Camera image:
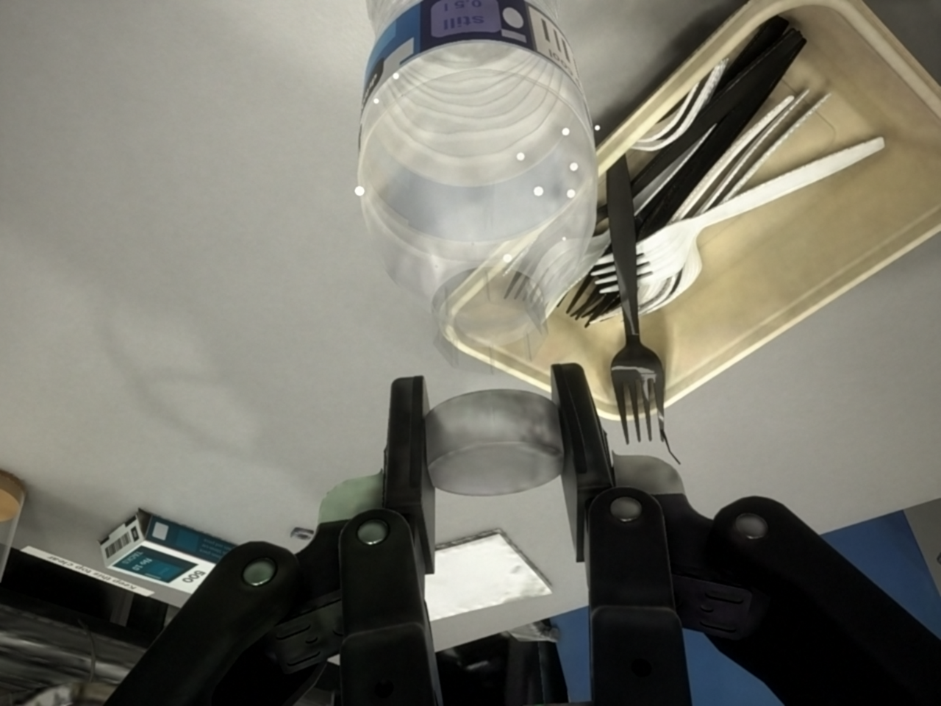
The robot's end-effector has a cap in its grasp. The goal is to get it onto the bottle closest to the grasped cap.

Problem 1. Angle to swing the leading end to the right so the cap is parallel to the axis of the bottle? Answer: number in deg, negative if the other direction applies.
1

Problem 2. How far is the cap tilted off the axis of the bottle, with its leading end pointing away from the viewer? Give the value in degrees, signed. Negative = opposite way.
-10

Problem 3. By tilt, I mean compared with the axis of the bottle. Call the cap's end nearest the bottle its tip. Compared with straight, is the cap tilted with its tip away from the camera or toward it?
It's tilted with its tip toward the camera.

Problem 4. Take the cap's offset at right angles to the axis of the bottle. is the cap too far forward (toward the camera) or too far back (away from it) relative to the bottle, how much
too far back, 12 mm

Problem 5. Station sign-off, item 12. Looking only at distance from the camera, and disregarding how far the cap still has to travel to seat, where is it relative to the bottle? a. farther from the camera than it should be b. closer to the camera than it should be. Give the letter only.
a
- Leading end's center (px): [491, 419]
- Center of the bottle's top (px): [490, 339]
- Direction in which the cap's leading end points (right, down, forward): [-0.07, -0.86, 0.51]
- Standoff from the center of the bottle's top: 12 mm
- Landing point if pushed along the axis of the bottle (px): [487, 376]
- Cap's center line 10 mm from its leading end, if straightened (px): [493, 459]
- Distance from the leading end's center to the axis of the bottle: 12 mm
